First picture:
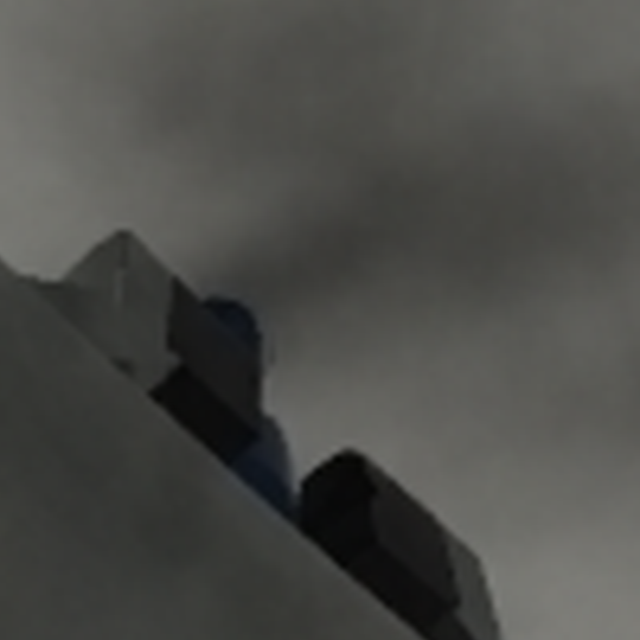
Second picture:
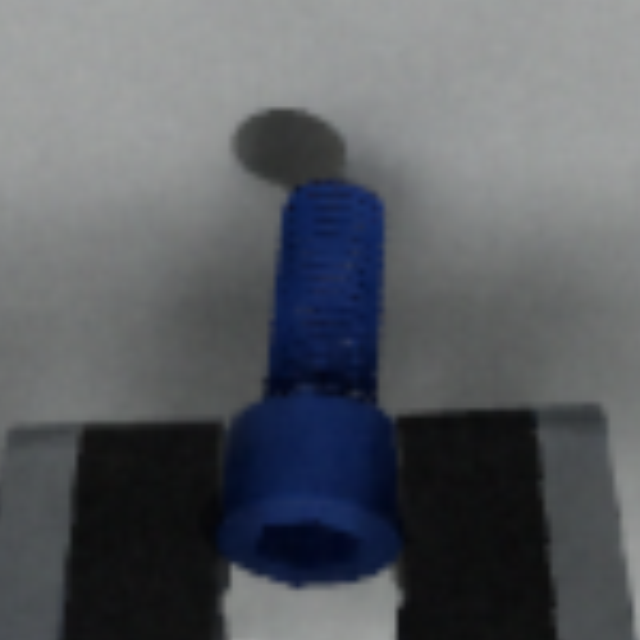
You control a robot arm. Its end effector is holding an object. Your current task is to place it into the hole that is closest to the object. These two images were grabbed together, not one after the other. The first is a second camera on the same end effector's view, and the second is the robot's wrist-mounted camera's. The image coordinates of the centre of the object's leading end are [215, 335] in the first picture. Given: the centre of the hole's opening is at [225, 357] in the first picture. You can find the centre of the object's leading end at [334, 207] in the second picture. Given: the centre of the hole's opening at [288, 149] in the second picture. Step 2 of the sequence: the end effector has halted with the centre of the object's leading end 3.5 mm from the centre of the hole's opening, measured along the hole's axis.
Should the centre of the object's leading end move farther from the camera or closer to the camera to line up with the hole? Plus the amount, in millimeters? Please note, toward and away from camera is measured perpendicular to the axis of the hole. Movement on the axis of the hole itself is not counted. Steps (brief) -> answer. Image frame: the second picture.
The second picture: leading end at [334, 207], hole at [288, 149]
The first picture: leading end at [215, 335], hole at [225, 357]
Let g be the gap along the axis, d the offset away from the second picture's camera, and s the offset to the right in the second picture
s ≈ 4.3 mm
In the second picture it looks 4.1 mm out along the axis: 0.74 g + 0.67 d - 0.01 s = 4.1
In the first picture it looks -2.0 mm out along the axis: 0.57 g - 0.55 d - 0.61 s = -2.0
Solving: g = 3.4 mm, d = 2.4 mm
Final answer: 2.4 mm closer
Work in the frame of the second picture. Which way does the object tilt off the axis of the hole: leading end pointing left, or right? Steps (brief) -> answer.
Leading end at [334, 207]
20 mm back along its center line: [316, 433]
If it were straight, that would be at [309, 422]
The difference has a component of 8.7 px right
At about 13.98 px/mm, that's 8.7 / 13.98 = 0.6 mm
Its rear end leans asin(0.6 / 20) = 2° that way, so its leading end points left
Final answer: Left
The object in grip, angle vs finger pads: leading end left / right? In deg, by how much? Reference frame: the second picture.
5° right
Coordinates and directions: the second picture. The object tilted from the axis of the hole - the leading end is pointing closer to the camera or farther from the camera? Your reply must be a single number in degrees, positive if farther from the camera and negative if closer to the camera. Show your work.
If it were straight, the object would be seen about 50° from end-on
It's seen about 53° from end-on
Its rear end leans 53 - 50 = 3° farther from the camera, so its leading end points closer to the camera
Final answer: -3
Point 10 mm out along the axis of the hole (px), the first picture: [221, 419]
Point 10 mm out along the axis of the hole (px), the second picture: [274, 246]
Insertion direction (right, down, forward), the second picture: [0.04, -0.65, 0.76]
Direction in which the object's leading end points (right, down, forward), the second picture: [0.01, -0.70, 0.72]
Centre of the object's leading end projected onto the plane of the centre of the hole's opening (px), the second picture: [338, 175]
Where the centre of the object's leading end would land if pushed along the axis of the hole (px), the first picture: [216, 315]
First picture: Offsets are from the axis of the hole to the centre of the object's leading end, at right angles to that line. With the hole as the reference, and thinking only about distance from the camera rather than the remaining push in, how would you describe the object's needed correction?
Further from the camera
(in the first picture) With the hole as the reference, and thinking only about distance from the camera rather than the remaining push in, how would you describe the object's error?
Closer to the camera than the target
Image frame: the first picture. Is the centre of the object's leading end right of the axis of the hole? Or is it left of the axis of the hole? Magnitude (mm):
1.1 mm left
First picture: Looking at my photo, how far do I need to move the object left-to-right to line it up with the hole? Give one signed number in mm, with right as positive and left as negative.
+1.1 mm
